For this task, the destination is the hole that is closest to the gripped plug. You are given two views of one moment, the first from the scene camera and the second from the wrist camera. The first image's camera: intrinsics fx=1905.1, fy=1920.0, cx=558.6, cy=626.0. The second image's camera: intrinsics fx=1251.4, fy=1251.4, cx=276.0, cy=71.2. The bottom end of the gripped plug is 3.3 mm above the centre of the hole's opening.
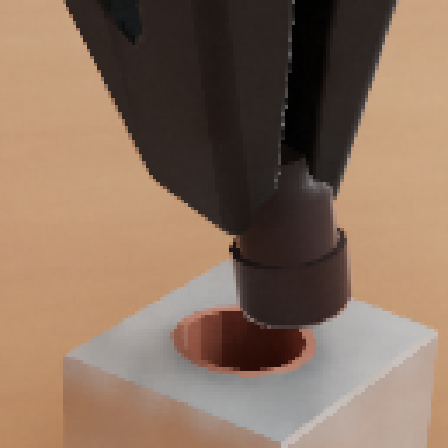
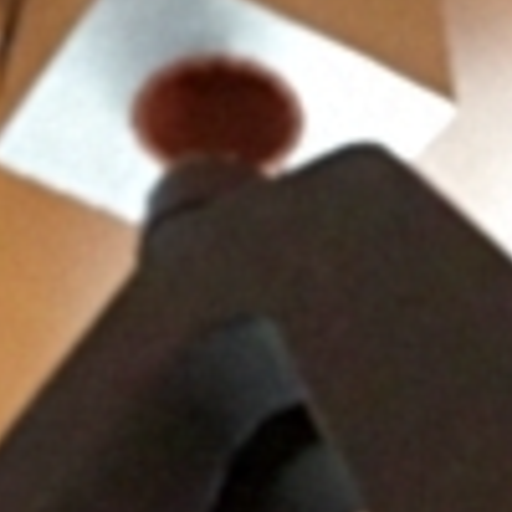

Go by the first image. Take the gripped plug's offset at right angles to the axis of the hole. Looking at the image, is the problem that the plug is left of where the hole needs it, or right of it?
It's right of it.
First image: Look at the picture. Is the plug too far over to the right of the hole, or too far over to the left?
right
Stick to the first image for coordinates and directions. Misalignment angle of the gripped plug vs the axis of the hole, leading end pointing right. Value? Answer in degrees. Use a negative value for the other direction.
9.8
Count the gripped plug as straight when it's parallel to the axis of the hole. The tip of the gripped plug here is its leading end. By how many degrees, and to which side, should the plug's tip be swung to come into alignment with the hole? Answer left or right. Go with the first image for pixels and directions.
9.8 degrees, left
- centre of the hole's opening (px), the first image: (244, 340)
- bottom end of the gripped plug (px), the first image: (297, 308)
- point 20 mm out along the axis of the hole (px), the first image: (254, 99)
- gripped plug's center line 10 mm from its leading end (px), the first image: (281, 190)
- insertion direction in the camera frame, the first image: [-0.13, 0.80, 0.59]
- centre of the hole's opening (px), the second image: (218, 122)
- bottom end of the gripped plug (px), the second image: (214, 204)
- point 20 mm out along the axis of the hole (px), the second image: (204, 385)
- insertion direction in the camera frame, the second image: [0.00, -0.65, 0.76]
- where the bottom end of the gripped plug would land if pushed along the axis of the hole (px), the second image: (216, 167)
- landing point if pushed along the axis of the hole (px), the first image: (294, 345)
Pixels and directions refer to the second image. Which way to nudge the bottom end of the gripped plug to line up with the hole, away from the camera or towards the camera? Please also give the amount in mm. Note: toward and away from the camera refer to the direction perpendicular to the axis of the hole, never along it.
4.0 mm towards
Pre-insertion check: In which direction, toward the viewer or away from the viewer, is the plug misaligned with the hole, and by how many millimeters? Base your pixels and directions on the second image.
Away from the viewer, 4.0 mm
